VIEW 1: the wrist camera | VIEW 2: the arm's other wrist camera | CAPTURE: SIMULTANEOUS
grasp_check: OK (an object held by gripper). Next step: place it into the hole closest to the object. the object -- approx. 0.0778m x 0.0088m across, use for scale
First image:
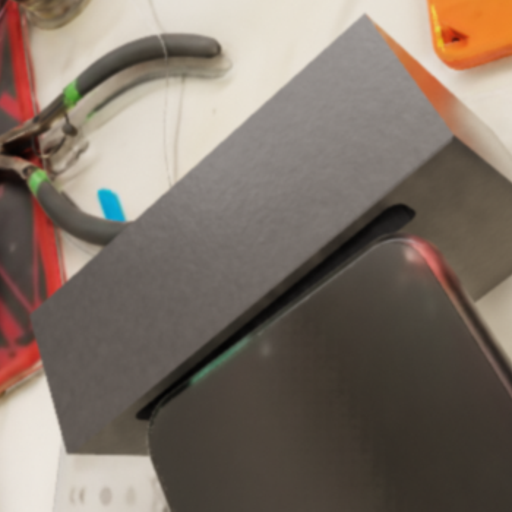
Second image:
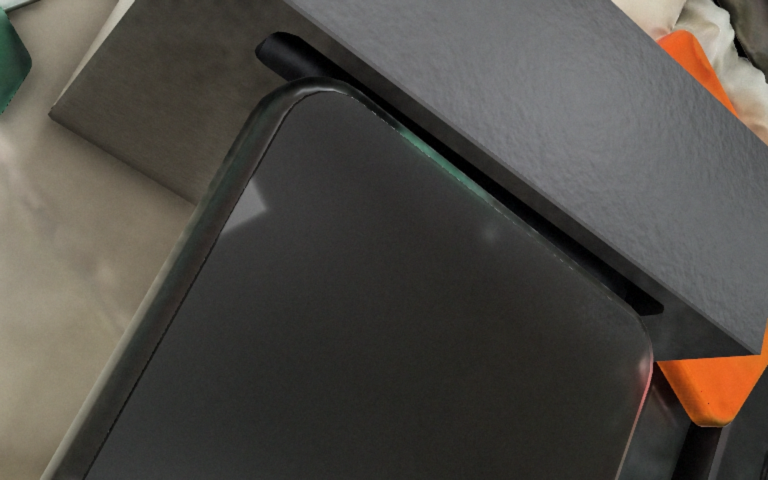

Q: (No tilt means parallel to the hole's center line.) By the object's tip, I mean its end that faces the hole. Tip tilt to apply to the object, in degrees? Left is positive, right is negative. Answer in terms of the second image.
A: +4°

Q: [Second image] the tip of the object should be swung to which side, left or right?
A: left

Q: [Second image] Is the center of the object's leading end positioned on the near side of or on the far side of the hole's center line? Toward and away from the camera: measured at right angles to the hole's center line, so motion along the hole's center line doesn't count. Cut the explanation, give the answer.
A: Near side

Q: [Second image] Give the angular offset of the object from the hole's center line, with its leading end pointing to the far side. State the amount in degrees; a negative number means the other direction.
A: -4

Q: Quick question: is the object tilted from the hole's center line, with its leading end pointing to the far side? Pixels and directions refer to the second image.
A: No

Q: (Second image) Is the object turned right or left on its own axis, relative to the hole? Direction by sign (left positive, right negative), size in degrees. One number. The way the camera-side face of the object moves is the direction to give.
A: -2

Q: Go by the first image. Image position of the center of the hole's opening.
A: (270, 319)

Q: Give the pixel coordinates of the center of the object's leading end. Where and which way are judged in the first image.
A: (272, 321)

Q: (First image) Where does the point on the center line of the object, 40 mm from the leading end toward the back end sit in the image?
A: (360, 498)

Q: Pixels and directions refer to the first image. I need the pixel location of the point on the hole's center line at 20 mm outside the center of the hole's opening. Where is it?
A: (307, 399)

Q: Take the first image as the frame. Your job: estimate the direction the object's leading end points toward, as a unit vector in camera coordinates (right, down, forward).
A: [-0.46, -0.75, 0.47]

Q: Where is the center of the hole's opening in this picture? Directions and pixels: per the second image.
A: (479, 194)

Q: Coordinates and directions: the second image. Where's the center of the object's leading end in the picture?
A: (496, 209)

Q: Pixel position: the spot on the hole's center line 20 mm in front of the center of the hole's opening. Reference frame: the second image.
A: (438, 310)

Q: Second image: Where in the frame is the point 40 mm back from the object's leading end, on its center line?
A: (387, 460)

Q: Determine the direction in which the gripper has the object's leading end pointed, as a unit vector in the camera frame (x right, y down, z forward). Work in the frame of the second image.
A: [0.41, -0.85, 0.33]

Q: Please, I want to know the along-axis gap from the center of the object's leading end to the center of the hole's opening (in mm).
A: 2.3 mm

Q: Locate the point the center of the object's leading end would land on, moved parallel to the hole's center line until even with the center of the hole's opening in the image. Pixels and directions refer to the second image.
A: (500, 196)

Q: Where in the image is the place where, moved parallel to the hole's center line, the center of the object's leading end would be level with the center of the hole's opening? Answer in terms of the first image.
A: (268, 312)

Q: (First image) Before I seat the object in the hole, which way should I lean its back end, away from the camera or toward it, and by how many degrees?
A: Toward the camera, by 5 degrees.

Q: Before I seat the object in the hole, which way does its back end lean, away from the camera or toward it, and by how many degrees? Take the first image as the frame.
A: Away from the camera, by 5 degrees.
